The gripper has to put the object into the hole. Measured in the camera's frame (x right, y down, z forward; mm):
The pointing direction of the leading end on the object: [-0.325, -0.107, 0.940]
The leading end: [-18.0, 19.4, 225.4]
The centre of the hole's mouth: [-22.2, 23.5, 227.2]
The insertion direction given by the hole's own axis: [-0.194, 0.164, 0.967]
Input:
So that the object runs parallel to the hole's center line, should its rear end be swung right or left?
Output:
Left
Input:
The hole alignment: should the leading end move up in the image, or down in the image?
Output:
Down
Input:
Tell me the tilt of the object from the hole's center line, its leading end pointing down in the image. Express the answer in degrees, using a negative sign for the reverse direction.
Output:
-15
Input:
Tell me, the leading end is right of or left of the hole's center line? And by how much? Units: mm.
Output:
Right, 4 mm
